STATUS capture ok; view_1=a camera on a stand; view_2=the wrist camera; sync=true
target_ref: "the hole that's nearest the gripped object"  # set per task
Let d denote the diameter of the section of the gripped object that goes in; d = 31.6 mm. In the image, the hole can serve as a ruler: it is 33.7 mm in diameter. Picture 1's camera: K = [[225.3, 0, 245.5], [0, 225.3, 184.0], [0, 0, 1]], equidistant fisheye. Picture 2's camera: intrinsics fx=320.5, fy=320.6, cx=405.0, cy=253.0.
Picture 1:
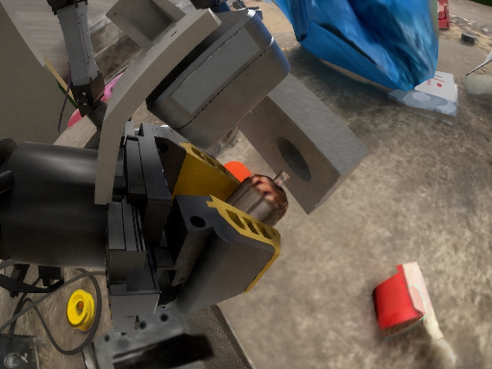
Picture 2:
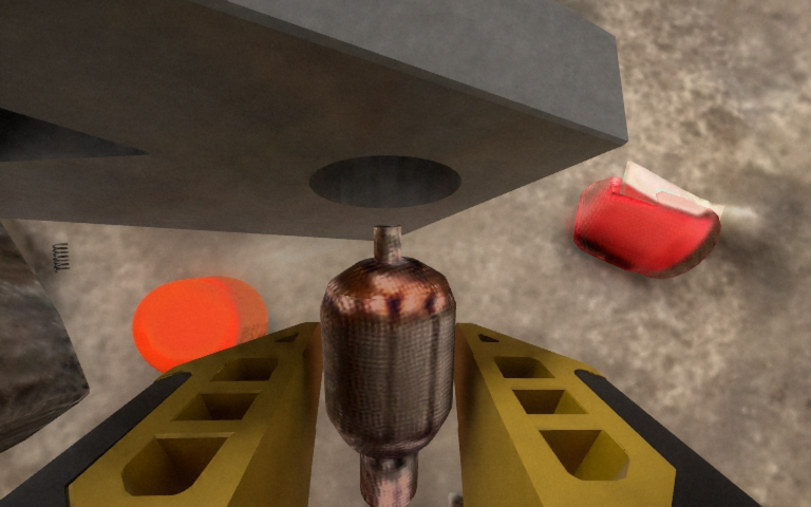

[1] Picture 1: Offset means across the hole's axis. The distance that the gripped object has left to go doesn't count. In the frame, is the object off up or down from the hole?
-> down
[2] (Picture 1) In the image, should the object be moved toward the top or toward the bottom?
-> Top
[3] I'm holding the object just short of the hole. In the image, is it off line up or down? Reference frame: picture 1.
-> down
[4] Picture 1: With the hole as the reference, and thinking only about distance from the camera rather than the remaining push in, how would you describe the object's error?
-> Further from the camera than the target
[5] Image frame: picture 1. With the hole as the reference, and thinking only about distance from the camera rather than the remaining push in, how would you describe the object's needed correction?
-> Closer to the camera
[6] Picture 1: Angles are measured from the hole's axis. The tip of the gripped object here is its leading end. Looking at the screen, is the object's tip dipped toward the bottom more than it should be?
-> No
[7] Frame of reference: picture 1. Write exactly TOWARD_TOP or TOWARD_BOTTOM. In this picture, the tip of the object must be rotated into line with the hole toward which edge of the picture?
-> TOWARD_BOTTOM
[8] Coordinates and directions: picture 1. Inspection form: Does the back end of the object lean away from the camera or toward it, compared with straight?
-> The back end leans 16.2° away from the camera.
